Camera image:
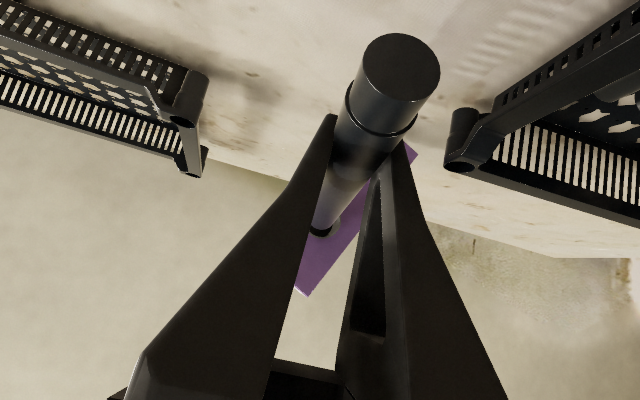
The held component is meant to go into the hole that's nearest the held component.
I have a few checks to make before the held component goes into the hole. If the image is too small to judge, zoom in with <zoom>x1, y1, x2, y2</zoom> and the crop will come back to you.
<zoom>270, 180, 370, 280</zoom>
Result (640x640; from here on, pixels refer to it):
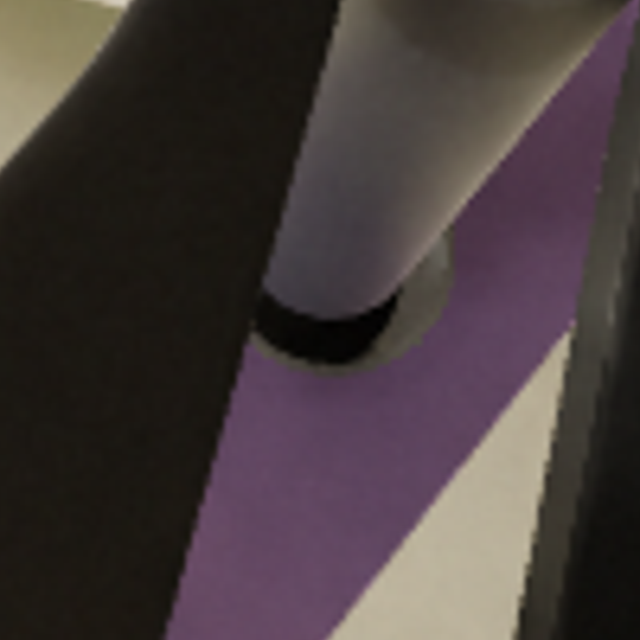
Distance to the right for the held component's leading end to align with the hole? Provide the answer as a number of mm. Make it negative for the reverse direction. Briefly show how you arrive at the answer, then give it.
Leading end at (328, 229), hole at (332, 246)
Gap along the axis ≈ 6.3 mm
Pushed straight in, it lands at (314, 238)
Its miss has a component of 18.0 px to the left
Scale that way ≈ 9.83 px/mm
Offset = 18.0 / 9.83 = 1.8 mm
Final answer: 1.8
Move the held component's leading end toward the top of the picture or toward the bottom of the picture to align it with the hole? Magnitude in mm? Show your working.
Leading end at (328, 229), hole at (332, 246)
Gap along the axis ≈ 6.3 mm
Pushed straight in, it lands at (314, 238)
Its miss has a component of 8.0 px toward the top of the picture
Scale that way ≈ 9.99 px/mm
Offset = 8.0 / 9.99 = 0.8 mm
Final answer: Down, 0.8 mm
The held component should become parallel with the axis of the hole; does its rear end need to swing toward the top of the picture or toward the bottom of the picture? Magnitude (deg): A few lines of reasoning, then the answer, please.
Leading end at (328, 229)
50 mm back along its center line: (406, 84)
If it were straight, that would be at (481, 131)
The difference has a component of 44.6 px toward the top of the picture
At about 13.61 px/mm, that's 44.6 / 13.61 = 3.3 mm
Its rear end leans asin(3.3 / 50) = 4° that way, so its leading end points toward the bottom of the picture
Final answer: Down, 4°
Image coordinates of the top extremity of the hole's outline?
(332, 131)
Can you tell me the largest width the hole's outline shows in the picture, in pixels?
235 px
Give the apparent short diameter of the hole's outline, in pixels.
225 px
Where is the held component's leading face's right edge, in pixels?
(418, 229)
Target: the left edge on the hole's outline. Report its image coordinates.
(216, 243)
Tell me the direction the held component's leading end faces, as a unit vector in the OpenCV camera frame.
[-0.11, 0.26, 0.96]
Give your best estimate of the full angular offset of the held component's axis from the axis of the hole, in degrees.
7°
